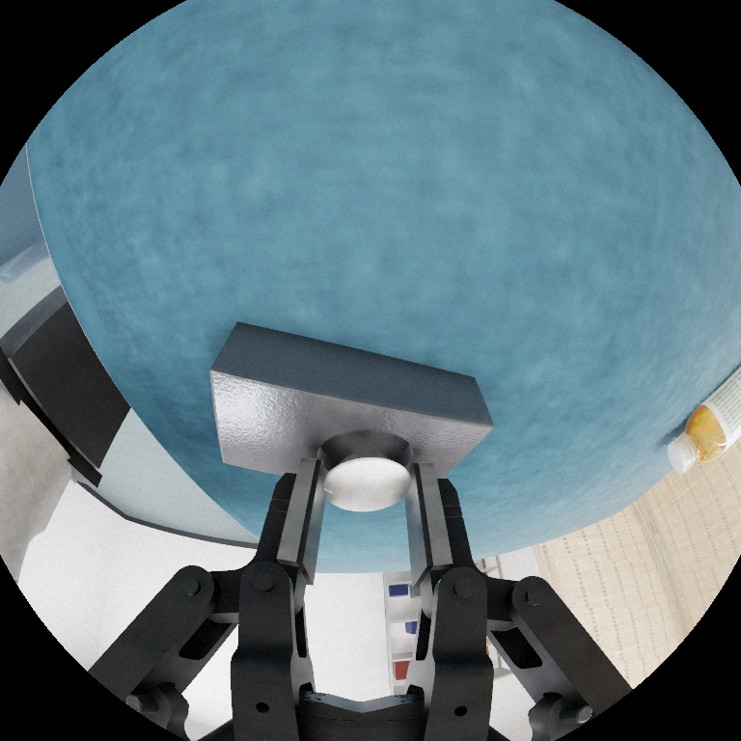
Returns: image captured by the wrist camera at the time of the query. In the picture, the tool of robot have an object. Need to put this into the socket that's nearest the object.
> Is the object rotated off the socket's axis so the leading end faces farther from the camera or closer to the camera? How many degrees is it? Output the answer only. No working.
farther, 11 deg

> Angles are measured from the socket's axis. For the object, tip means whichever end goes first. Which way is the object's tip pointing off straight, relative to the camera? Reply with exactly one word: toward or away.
away

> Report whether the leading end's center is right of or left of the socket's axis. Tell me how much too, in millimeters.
left, 0.1 mm
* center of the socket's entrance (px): (365, 457)
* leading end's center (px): (365, 470)
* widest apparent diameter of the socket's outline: 95 px
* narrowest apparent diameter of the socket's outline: 49 px
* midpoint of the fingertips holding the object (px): (365, 492)
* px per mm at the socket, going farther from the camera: 1.5
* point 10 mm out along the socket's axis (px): (366, 483)
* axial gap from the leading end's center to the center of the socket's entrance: 4.8 mm
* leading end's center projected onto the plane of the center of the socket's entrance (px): (365, 458)
